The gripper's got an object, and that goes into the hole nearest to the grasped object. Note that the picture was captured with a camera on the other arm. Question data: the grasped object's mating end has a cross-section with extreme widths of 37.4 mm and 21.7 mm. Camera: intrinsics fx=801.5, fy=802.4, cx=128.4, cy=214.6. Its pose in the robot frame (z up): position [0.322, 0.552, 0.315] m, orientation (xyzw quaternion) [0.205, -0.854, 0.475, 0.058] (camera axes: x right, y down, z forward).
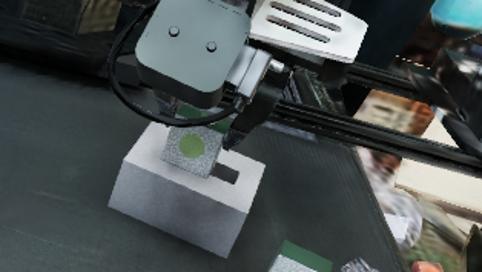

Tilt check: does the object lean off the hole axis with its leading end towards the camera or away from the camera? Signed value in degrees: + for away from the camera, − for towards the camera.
0
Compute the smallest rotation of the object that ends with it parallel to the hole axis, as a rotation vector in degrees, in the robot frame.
[0, -1, 0]
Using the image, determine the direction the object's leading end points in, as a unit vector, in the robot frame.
[-0.02, 0.00, -1.00]
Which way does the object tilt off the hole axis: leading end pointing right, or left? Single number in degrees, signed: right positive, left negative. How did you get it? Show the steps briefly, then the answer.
Leading end at (187, 163)
30 mm back along its center line: (200, 128)
If it were straight, that would be at (201, 128)
The difference has a component of 0.8 px left
At about 1.42 px/mm, that's 0.8 / 1.42 = 0.6 mm
Its upper end leans asin(0.6 / 30) = 1° that way, so its leading end points right
=> +1
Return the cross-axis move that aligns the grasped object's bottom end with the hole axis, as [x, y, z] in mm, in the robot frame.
[-18.1, -13.0, 0.0]
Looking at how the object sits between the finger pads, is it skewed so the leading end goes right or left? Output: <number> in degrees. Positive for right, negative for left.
0
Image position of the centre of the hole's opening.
(212, 167)
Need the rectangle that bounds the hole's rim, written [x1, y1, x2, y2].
[184, 150, 240, 185]
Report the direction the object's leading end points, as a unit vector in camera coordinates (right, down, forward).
[-0.28, 0.80, 0.54]
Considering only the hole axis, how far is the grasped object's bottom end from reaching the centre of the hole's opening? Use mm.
1.4 mm
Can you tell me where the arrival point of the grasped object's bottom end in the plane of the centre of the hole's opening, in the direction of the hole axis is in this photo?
(186, 165)
